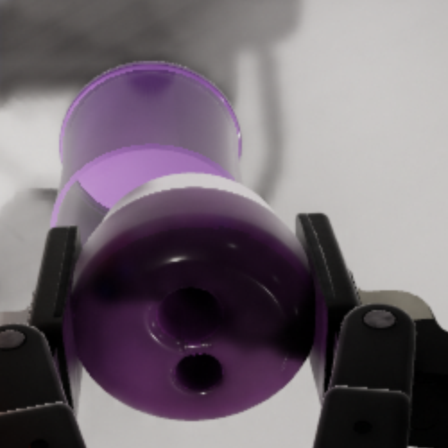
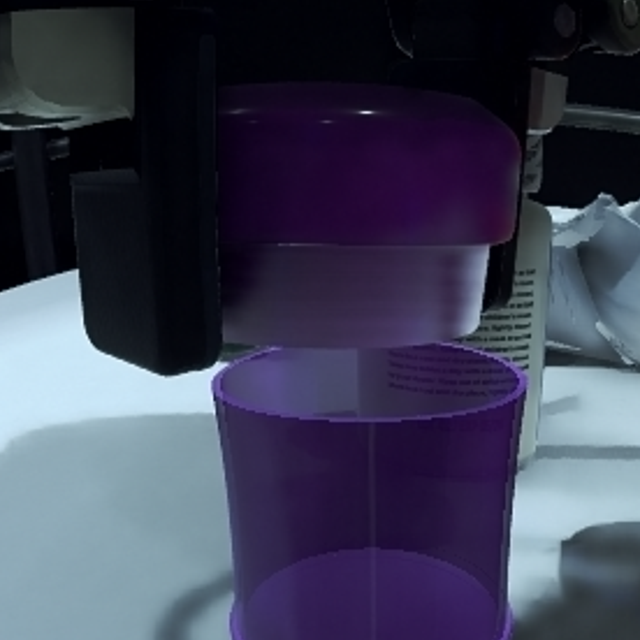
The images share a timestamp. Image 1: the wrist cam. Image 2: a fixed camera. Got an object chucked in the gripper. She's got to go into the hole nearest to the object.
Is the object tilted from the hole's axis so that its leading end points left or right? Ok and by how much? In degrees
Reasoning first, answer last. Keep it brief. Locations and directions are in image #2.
Leading end at (322,308)
20 mm back along its center line: (326,156)
If it were straight, that would be at (317,156)
The difference has a component of 9.6 px right
At about 8.38 px/mm, that's 9.6 / 8.38 = 1.1 mm
Its rear end leans asin(1.1 / 20) = 3° that way, so its leading end points left
Answer: Left, 3 degrees

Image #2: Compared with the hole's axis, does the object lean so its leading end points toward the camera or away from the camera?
Away

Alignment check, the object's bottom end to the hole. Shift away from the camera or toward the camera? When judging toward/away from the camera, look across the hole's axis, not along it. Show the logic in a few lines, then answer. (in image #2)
Image #2: leading end at (322,308), hole at (369,371)
Image #1: leading end at (190,260), hole at (152,234)
Let g be the gap along the axis, d the offset away from image #2's camera, and s the offset to the right in image #2
s ≈ -6.0 mm
In image #2 it looks 8.4 mm out along the axis: 0.96 g + 0.26 d + 0.01 s = 8.4
In image #1 it looks 7.7 mm across the axis (right is positive): -0.64 d - 0.77 s = 7.7
Solving: g = 10.1 mm, d = -4.8 mm
Answer: Away

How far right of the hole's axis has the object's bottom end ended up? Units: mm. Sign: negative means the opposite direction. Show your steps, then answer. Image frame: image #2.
Leading end at (322,308), hole at (369,371)
Gap along the axis ≈ 10.1 mm
Pushed straight in, it lands at (325,381)
Its miss has a component of 44.4 px left
Scale that way ≈ 7.41 px/mm
Offset = 44.4 / 7.41 = 6.0 mm
Answer: -6.0

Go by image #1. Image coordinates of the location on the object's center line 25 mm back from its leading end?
(194,332)

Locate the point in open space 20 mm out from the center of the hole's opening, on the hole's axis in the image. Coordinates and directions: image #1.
(153,290)

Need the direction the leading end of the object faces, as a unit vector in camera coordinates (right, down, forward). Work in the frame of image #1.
[-0.04, -0.30, 0.95]

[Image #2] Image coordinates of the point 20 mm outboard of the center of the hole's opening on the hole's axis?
(367,230)

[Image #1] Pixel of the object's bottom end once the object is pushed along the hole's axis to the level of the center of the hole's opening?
(188,234)

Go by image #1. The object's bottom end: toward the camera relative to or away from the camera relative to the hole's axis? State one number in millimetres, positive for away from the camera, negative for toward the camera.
0.4

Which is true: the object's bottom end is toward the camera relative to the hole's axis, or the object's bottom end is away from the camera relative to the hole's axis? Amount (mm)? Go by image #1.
Away, 0.4 mm
